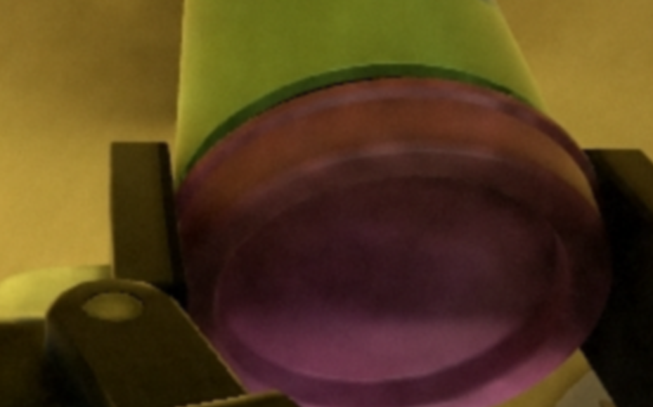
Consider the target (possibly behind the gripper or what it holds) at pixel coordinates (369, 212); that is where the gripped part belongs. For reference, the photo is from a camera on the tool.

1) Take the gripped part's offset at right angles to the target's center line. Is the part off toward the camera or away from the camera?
away from the camera

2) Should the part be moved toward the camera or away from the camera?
toward the camera

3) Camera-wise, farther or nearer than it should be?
Farther
